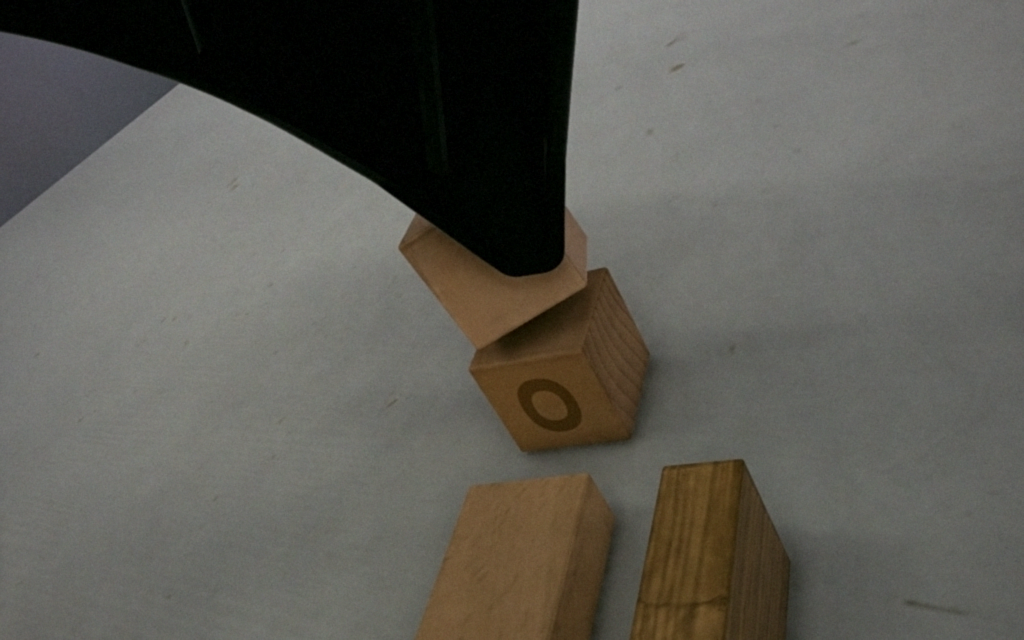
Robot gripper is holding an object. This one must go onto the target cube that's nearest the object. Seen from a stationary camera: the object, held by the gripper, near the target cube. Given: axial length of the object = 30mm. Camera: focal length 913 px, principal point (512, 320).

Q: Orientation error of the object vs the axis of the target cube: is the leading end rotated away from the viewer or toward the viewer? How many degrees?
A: Toward, 13°

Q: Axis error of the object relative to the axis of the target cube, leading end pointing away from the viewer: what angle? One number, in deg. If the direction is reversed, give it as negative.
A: -13

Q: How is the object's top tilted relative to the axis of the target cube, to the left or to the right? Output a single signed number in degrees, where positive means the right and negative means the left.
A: -6

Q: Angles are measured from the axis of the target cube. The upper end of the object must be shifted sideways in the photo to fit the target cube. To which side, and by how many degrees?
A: Right, 6°

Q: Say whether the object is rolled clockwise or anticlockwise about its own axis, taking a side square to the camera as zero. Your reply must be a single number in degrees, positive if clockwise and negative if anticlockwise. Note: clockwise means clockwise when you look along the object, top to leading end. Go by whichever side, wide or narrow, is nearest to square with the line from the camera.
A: +16

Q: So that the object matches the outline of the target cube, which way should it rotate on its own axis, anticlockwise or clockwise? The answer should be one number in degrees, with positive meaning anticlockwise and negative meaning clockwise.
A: -18

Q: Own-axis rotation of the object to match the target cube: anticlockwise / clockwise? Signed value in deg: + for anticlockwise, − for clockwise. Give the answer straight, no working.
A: -18
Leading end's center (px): (535, 292)
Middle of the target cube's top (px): (537, 316)
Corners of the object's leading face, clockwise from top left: (490, 298), (589, 237), (588, 286), (477, 352)
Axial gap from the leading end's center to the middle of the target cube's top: 5.3 mm
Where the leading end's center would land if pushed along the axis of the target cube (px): (544, 309)
